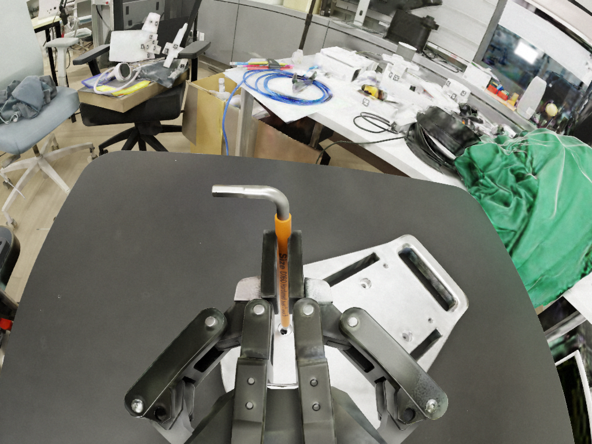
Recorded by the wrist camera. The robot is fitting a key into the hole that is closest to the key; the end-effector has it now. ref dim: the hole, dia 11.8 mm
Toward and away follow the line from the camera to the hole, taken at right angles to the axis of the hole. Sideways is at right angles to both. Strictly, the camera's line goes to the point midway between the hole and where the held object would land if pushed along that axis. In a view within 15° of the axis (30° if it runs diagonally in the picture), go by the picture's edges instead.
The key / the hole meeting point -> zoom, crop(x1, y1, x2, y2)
crop(240, 280, 340, 380)
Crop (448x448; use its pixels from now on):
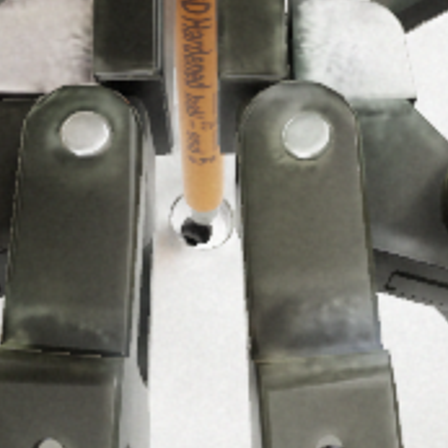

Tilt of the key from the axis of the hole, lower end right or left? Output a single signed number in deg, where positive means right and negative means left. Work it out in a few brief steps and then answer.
Lower end at [204, 214]
50 mm back along its center line: [200, 104]
If it were straight, that would be at [255, 109]
The difference has a component of 51.6 px left
At about 6.22 px/mm, that's 51.6 / 6.22 = 8.3 mm
Its upper end leans asin(8.3 / 50) = 10° that way, so its lower end points right
So: 10

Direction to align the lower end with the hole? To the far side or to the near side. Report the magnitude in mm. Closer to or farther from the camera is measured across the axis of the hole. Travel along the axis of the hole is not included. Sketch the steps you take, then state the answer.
Lower end at [204, 214], hole at [202, 218]
Gap along the axis ≈ 1.3 mm
Pushed straight in, it lands at [203, 217]
Its miss has a component of 1.9 px to the far side
Scale that way ≈ 4.65 px/mm
Offset = 1.9 / 4.65 = 0.4 mm
So: Near side, 0.4 mm

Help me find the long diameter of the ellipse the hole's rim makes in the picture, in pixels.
61 px

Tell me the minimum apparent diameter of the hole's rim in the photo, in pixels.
55 px

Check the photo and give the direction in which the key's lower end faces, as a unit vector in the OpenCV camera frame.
[-0.02, 0.67, 0.74]

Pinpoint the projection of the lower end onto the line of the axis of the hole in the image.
[203, 216]
